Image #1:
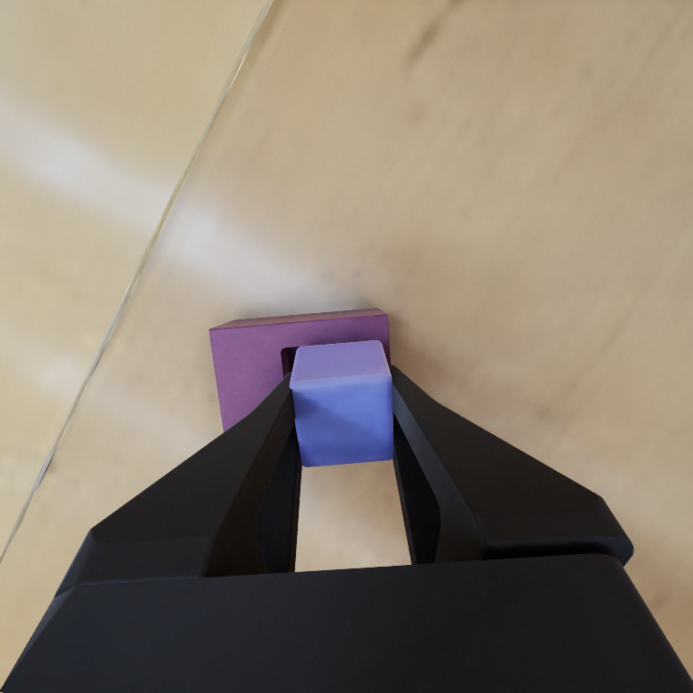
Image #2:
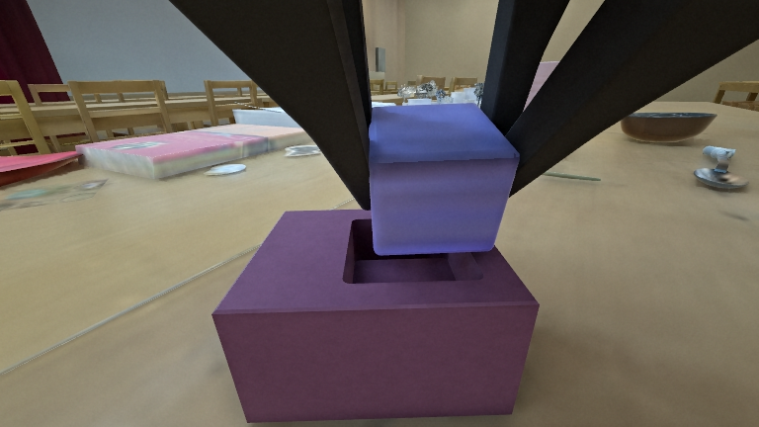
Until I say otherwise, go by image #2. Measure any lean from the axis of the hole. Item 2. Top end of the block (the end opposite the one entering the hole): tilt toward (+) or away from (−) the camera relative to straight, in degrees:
15°
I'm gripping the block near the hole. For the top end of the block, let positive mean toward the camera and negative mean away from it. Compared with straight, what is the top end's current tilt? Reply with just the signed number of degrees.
15
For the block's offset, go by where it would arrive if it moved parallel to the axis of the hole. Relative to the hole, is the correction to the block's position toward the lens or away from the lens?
Toward the lens
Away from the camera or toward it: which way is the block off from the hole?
away
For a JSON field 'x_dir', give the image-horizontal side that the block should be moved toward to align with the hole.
left
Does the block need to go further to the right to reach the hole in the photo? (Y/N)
N
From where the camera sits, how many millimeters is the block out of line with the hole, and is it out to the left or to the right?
4.8 mm, to the right
